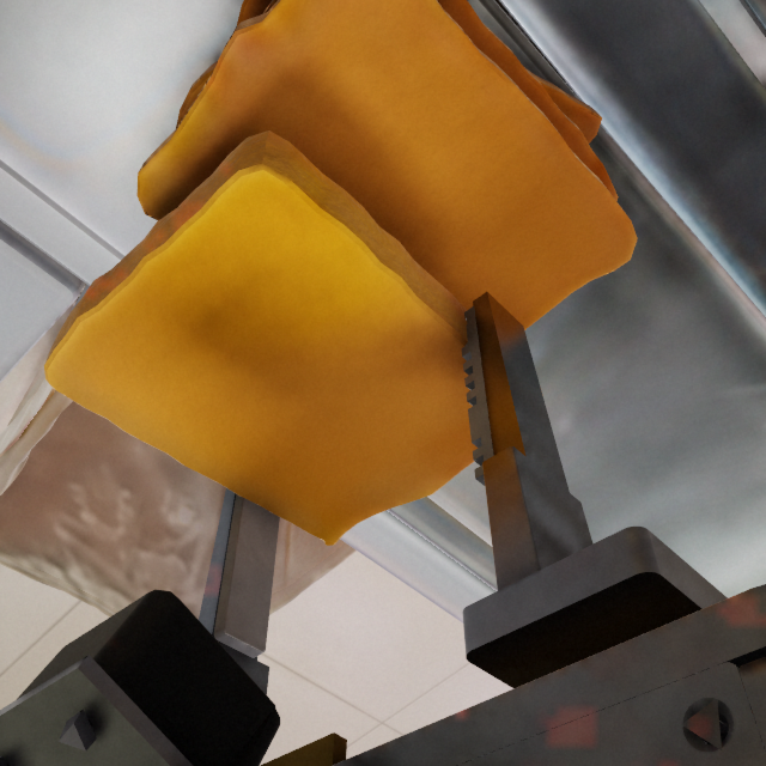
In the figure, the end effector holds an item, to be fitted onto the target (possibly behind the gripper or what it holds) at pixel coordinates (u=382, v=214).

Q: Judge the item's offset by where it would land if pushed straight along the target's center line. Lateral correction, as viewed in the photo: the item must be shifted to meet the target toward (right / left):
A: Right

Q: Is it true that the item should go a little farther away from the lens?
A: No

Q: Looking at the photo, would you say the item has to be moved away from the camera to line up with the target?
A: No

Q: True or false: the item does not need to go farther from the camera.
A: True

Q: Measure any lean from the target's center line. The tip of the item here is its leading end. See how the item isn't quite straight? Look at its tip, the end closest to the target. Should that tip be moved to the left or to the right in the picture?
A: Left

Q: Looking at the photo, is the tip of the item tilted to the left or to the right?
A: To the right.

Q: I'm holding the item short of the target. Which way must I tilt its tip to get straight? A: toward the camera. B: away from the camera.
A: B
